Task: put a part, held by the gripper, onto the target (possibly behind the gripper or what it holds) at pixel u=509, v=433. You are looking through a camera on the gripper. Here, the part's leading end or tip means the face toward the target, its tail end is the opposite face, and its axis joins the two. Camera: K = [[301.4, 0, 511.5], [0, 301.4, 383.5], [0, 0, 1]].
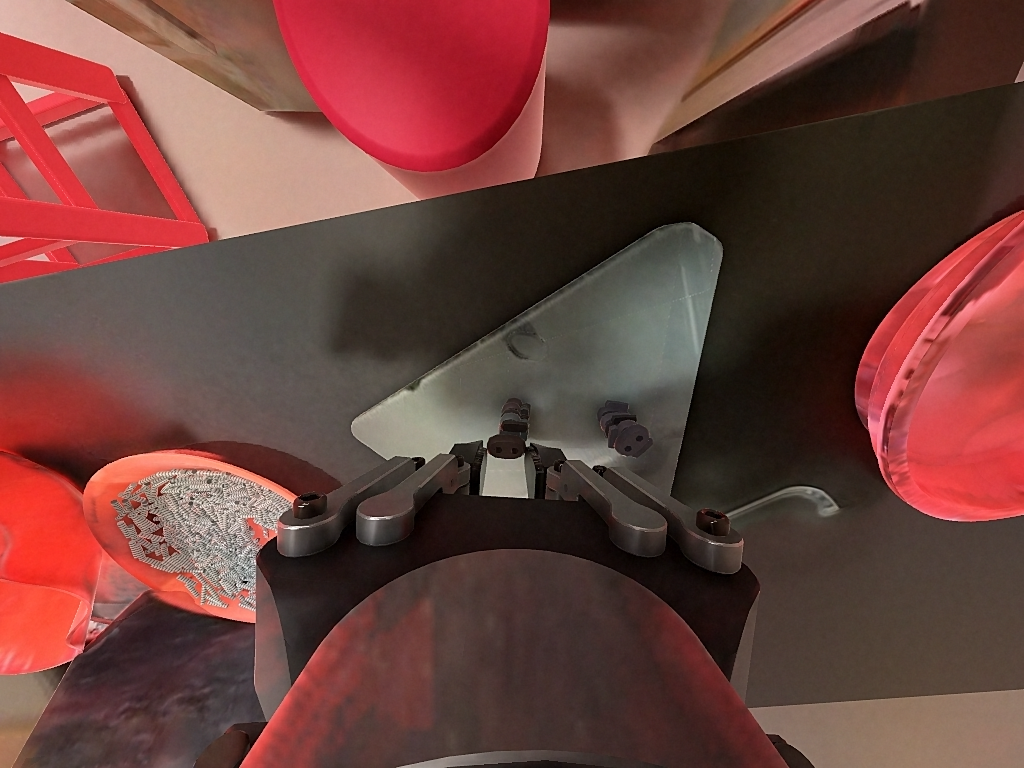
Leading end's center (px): x=506, y=442
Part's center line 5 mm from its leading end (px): x=506, y=448
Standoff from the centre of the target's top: 10 mm
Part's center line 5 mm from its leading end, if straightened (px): x=506, y=447
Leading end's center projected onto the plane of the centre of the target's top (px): x=506, y=433
